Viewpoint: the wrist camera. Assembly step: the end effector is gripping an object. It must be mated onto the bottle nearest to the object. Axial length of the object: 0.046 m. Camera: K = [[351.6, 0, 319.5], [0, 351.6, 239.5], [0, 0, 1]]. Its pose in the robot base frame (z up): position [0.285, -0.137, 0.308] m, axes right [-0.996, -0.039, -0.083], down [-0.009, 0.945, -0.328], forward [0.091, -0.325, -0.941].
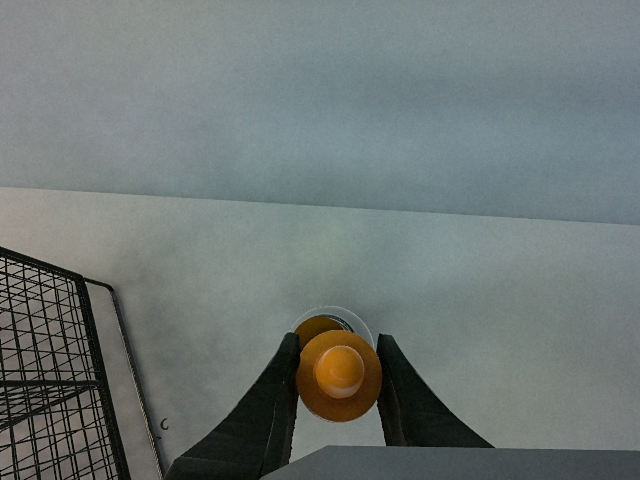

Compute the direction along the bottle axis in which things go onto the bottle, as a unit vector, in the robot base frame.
[0.00, 0.00, -1.00]

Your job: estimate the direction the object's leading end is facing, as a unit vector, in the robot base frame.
[0.08, 0.10, -0.99]

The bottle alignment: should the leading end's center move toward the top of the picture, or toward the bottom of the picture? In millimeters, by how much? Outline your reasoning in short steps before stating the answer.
Leading end at [336, 377], bottle at [319, 346]
Gap along the axis ≈ 8.1 mm
Pushed straight on, it lands at [337, 376]
Its miss has a component of 29.9 px toward the bottom of the picture
Scale that way ≈ 2.52 px/mm
Offset = 29.9 / 2.52 = 11.9 mm
So: 11.9 mm up

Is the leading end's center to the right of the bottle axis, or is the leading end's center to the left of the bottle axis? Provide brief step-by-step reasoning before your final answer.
Leading end at [336, 377], bottle at [319, 346]
Gap along the axis ≈ 8.1 mm
Pushed straight on, it lands at [337, 376]
Its miss has a component of 18.2 px to the right
Scale that way ≈ 2.37 px/mm
Offset = 18.2 / 2.37 = 7.7 mm
So: right

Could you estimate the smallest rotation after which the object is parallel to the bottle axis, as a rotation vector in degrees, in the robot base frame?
[-6, 5, 0]

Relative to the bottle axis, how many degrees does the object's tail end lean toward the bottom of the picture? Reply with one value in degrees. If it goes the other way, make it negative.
-6

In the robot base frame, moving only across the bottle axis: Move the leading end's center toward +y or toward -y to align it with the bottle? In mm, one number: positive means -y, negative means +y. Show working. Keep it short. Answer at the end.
Move to the right ≈ -7.7 mm, along [-1.00, -0.04, 0.00]
Move toward the bottom of the picture ≈ -11.9 mm, along [-0.04, 1.00, 0.00]
y: -7.7 × -0.04 + -11.9 × 1.0 = -11.6 mm
So: 11.6

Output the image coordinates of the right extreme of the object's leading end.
[377, 377]

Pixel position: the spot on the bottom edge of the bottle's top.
[319, 379]

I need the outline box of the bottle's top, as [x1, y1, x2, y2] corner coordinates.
[289, 316, 349, 378]

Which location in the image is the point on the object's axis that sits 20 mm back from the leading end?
[339, 373]

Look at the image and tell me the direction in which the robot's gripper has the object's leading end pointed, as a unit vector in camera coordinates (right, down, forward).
[0.00, 0.42, 0.91]

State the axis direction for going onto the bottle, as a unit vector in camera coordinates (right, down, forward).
[0.08, 0.33, 0.94]
